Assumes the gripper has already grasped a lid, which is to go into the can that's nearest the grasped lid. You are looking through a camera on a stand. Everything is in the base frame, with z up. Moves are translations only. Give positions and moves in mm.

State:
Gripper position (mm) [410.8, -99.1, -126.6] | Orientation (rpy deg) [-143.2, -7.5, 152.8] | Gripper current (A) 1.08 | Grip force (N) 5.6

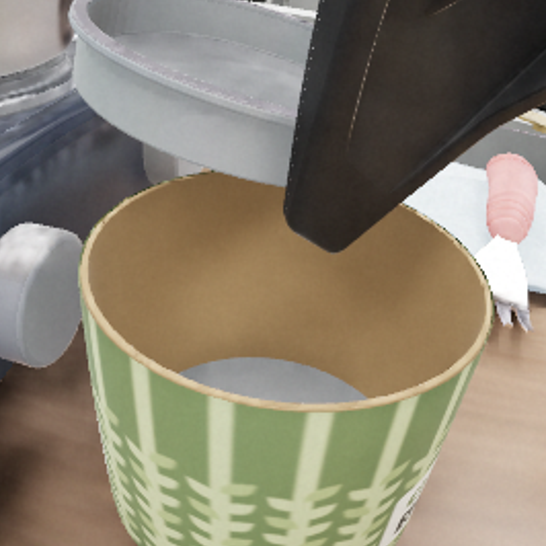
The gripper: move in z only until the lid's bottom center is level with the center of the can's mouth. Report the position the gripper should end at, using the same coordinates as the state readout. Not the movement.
[410.8, -99.1, -142.8]
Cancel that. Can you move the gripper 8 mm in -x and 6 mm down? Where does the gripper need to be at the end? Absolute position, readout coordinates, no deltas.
[402.8, -99.1, -132.6]
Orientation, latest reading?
[-143.2, -7.5, 152.8]
